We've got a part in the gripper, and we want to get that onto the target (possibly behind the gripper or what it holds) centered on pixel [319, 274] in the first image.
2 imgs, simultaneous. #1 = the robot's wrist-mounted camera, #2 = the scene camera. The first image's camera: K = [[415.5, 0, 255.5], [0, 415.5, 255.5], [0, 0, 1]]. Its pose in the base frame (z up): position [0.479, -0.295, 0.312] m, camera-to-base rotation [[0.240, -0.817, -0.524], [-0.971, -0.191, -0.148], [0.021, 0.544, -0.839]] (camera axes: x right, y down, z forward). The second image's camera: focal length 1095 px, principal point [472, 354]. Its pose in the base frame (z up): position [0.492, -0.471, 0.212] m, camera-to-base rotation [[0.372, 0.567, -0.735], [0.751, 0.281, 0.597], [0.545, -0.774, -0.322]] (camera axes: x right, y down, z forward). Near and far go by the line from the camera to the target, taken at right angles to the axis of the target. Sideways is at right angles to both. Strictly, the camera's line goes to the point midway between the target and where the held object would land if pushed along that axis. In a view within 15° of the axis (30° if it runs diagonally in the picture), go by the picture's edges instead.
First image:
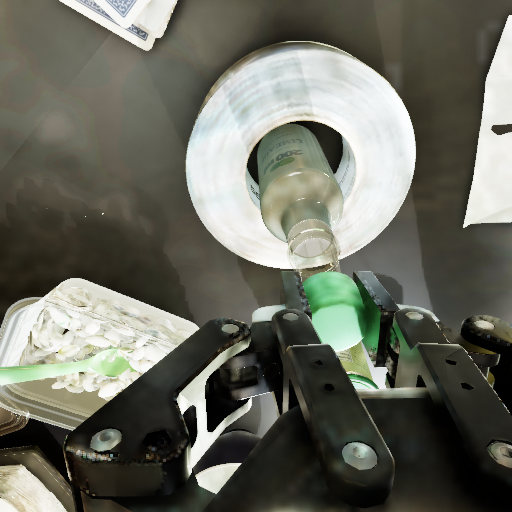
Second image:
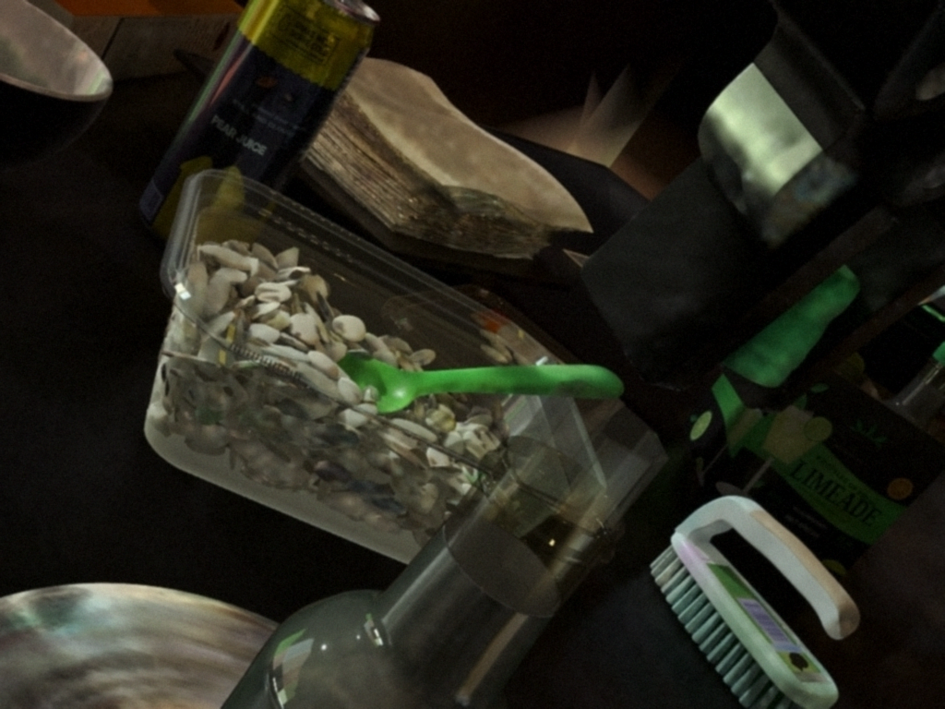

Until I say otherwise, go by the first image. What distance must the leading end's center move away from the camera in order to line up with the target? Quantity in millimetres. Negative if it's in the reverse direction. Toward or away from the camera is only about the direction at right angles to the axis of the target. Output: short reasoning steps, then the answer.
The first image: leading end at [326, 297], target at [319, 274]
The second image: leading end at [708, 332], target at [614, 419]
Let g be the gap along the axis, d the offset away from the first image's camera, and s the offset to the right in the first image
s ≈ 0.7 mm
In the first image it looks 9.3 mm out along the axis: 0.6 g + 0.8 d = 9.3
In the second image it looks 18.6 mm out along the axis: 0.96 g + 0.06 d - 0.29 s = 18.6
Solving: g = 19.8 mm, d = -3.2 mm
Answer: 3.2
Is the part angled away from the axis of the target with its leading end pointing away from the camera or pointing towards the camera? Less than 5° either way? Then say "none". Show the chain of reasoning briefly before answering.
Leading end at [326, 297]
10 mm back along its center line: [331, 313]
If it were straight, that would be at [331, 313]
The difference has a component of 0.3 px towards the camera
At about 1.98 px/mm, that's 0.3 / 1.98 = 0.2 mm
Its back end leans asin(0.2 / 10) = 1° that way, so its leading end points away from the camera
Answer: none
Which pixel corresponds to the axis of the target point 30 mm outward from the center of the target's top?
[330, 320]
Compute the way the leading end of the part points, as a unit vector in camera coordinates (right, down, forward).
[-0.03, -0.53, 0.85]
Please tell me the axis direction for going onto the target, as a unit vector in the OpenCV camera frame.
[-0.02, -0.54, 0.84]
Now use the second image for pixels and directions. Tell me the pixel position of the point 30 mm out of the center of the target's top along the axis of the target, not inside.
[736, 263]
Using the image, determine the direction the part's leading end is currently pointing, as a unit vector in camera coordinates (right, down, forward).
[-0.55, 0.76, 0.33]
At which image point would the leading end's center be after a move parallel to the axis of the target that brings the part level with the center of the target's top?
[628, 434]
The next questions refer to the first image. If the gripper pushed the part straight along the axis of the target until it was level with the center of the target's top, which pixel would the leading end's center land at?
[319, 268]
